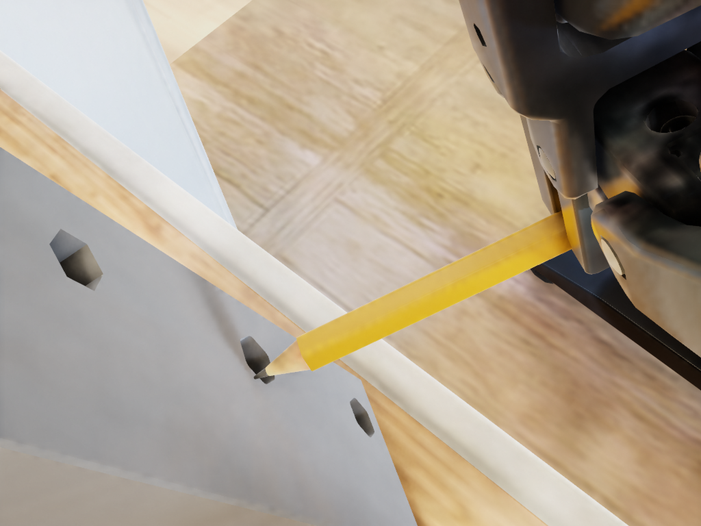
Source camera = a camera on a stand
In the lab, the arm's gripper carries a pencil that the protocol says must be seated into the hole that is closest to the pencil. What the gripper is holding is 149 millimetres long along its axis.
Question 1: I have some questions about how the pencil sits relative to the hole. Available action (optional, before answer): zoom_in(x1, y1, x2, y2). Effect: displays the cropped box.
zoom_in(160, 250, 400, 490)
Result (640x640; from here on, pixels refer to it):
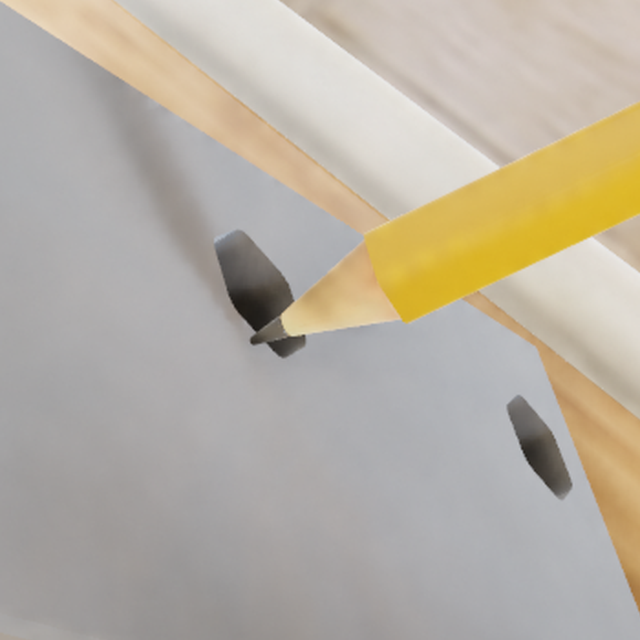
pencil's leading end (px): x=250, y=342
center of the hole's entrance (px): x=260, y=292
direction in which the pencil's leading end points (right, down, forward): [-0.89, 0.44, 0.14]
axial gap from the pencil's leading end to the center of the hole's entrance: 0 mm
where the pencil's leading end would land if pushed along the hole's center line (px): x=247, y=344

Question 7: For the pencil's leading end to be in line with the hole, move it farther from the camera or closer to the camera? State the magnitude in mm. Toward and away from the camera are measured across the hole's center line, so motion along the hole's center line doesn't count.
7 mm farther

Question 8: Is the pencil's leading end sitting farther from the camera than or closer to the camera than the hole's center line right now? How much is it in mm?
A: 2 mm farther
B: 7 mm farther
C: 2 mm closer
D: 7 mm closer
D

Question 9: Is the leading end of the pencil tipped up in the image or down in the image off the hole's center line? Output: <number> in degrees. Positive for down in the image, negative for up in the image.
-5

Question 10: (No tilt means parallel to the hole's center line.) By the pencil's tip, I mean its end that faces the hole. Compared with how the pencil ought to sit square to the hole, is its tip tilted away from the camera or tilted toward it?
Toward it
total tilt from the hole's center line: 6 degrees
